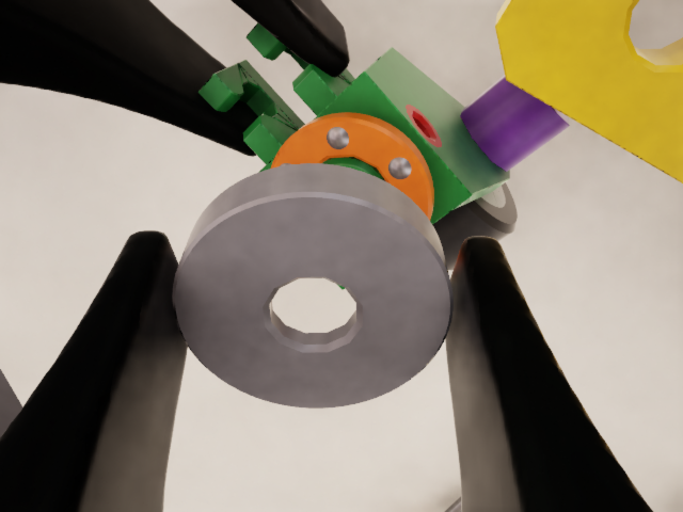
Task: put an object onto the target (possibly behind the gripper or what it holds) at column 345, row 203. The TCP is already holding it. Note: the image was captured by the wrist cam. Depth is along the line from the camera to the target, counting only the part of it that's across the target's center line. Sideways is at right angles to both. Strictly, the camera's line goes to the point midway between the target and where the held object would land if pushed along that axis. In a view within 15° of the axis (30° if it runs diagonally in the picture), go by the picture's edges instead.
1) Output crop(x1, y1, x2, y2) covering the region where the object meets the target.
crop(130, 90, 510, 470)
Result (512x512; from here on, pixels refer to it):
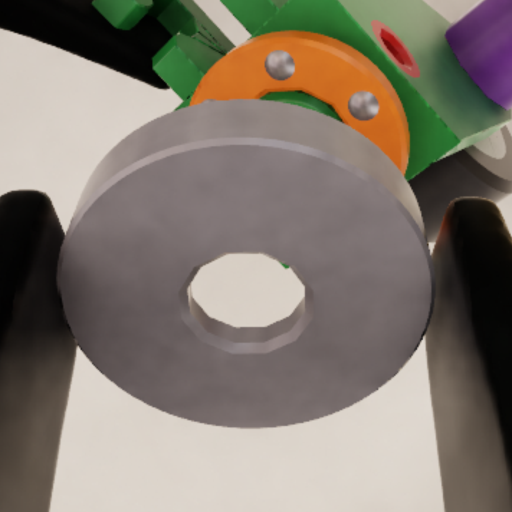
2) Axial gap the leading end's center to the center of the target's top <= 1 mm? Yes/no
no
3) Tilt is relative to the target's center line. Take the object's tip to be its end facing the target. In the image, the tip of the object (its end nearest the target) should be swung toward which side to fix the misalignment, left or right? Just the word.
right
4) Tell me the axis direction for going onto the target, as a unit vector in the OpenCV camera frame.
[0.24, -0.45, 0.86]
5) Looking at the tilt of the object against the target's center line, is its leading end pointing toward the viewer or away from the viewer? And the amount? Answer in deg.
toward, 0.1°
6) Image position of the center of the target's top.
[290, 152]
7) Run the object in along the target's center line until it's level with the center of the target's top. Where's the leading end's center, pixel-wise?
[307, 155]
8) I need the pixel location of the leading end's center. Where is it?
[249, 254]
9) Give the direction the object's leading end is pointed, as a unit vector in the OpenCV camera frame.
[0.00, -0.57, 0.82]
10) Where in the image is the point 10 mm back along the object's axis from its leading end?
[246, 302]
